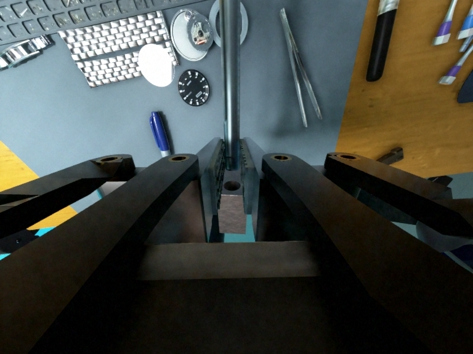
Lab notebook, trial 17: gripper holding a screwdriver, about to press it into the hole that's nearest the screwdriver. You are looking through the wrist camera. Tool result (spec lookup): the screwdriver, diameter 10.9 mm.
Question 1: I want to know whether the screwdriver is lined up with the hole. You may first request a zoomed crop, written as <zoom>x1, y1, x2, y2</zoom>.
<zoom>180, 100, 280, 200</zoom>
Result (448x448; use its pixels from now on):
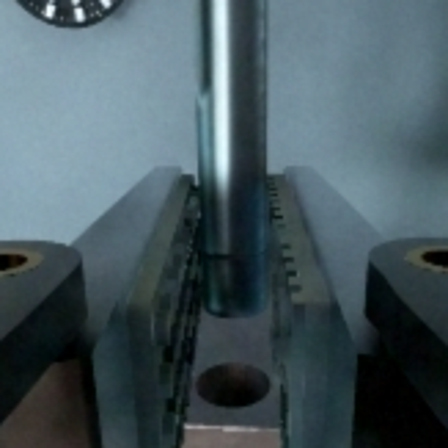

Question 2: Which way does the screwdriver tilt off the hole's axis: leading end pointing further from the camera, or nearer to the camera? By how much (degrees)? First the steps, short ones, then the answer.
If it were straight, the screwdriver would be seen about 60° from end-on
It's seen about 69° from end-on
Its tail end leans 69 - 60 = 9° further from the camera, so its leading end points nearer to the camera
Answer: Nearer, 9°

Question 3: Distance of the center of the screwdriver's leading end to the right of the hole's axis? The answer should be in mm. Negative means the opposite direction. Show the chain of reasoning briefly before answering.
Leading end at (234, 307), hole at (233, 384)
Gap along the axis ≈ 16.3 mm
Pushed straight in, it lands at (235, 384)
Its miss has a component of 2.2 px to the right
Scale that way ≈ 5.42 px/mm
Offset = 2.2 / 5.42 = 0.4 mm
Answer: 0.4

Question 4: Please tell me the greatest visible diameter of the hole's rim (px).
75 px

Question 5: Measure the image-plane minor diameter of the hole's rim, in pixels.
45 px

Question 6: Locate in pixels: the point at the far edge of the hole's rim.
(233, 362)

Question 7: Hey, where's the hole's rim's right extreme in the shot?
(270, 383)

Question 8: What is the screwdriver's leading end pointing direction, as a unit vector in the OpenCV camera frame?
[0.00, 0.91, 0.41]

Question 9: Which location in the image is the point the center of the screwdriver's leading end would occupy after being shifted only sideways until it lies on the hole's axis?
(232, 307)

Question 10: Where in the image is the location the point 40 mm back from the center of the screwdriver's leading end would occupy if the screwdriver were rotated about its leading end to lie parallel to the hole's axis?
(232, 54)
